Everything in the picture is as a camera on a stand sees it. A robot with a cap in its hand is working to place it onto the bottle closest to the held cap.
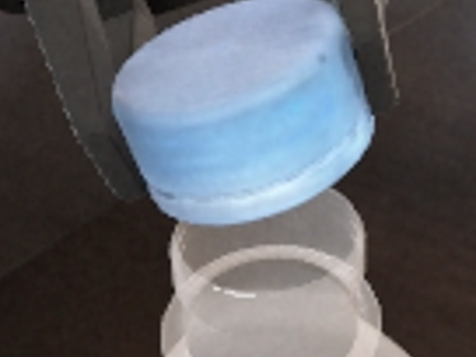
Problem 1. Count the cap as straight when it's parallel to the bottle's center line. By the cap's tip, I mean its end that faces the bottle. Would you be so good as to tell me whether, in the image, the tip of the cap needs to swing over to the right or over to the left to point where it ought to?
It needs to swing 16° over to the left.

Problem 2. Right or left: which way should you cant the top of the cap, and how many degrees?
Right, 16 degrees

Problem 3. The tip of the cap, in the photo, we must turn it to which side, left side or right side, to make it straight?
left
